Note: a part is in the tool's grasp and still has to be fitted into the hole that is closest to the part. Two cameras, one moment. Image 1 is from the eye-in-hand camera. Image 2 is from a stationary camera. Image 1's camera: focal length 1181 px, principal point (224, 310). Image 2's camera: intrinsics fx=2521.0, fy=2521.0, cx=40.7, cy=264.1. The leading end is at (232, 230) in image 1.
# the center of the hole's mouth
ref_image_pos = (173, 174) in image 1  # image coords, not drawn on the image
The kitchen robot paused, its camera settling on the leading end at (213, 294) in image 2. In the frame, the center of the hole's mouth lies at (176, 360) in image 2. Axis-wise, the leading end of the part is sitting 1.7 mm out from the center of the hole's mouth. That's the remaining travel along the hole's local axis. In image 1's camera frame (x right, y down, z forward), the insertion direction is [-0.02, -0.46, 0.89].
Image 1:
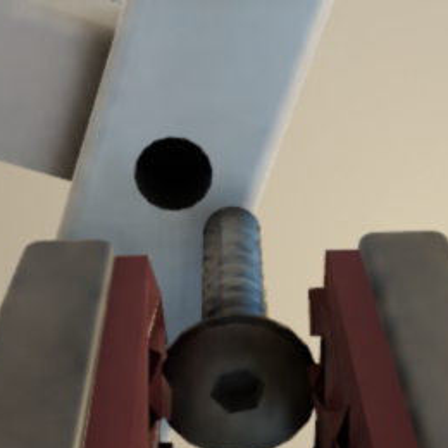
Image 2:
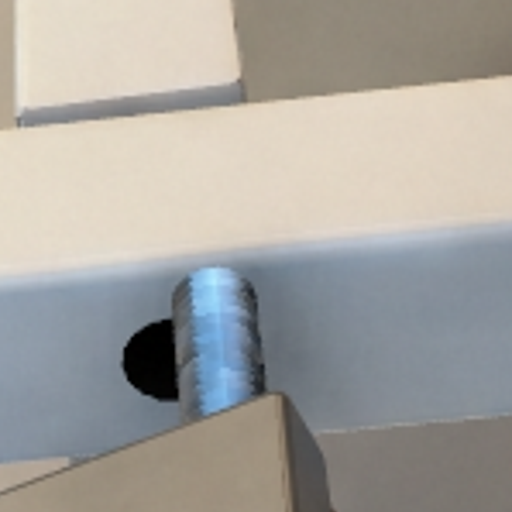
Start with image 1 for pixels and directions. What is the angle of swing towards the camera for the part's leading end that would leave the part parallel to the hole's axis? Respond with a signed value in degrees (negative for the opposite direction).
0

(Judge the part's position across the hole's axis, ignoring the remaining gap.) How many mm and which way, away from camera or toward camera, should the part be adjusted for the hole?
4 mm toward the camera.

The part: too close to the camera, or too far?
Too far
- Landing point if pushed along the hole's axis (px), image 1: (231, 222)
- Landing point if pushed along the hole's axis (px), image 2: (211, 276)
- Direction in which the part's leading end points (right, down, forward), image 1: [-0.01, -0.45, 0.89]

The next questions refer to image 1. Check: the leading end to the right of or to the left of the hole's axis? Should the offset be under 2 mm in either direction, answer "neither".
Right

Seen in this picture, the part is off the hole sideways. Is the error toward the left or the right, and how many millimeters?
Toward the right, 5 mm
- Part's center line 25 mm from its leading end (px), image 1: (237, 384)
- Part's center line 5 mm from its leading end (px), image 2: (218, 351)
